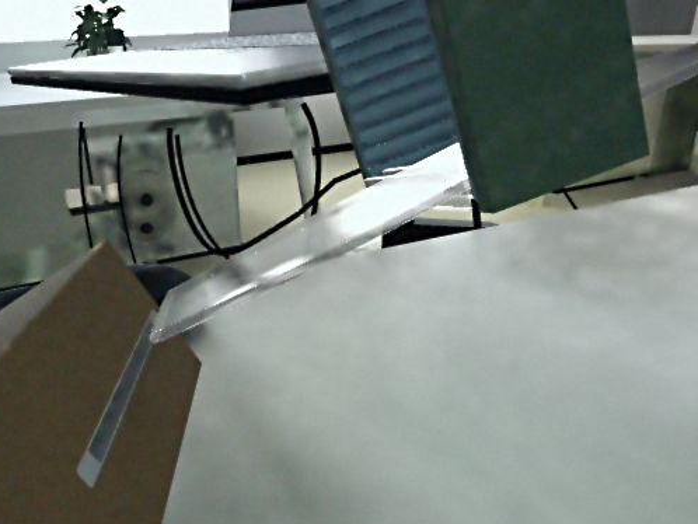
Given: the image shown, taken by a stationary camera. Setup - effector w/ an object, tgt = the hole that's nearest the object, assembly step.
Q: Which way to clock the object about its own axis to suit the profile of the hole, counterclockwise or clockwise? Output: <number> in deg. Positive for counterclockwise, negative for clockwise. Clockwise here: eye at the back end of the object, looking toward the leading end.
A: 8
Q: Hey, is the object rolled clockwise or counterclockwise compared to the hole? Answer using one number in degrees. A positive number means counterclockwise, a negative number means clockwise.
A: -8
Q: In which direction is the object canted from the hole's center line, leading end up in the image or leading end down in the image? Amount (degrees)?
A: Up, 5 degrees
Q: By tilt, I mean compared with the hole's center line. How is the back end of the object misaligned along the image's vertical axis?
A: Tilted down
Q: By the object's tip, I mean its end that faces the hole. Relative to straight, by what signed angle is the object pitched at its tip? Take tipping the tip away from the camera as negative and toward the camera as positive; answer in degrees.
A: +14°
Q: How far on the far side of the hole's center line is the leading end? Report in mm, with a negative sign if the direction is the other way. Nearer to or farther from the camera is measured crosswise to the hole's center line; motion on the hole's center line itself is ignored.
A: -1.3
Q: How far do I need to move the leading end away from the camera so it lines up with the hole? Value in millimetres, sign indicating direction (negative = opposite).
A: 1.3
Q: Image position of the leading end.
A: [160, 312]
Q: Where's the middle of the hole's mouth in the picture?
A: [129, 378]
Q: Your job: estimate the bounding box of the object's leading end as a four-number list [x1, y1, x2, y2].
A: [147, 293, 169, 342]
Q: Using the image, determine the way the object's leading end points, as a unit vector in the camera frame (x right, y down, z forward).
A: [-0.90, 0.45, 0.02]
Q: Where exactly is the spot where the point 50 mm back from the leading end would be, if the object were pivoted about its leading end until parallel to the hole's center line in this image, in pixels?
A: [398, 165]
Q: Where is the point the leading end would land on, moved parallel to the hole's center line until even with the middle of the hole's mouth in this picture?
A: [106, 346]
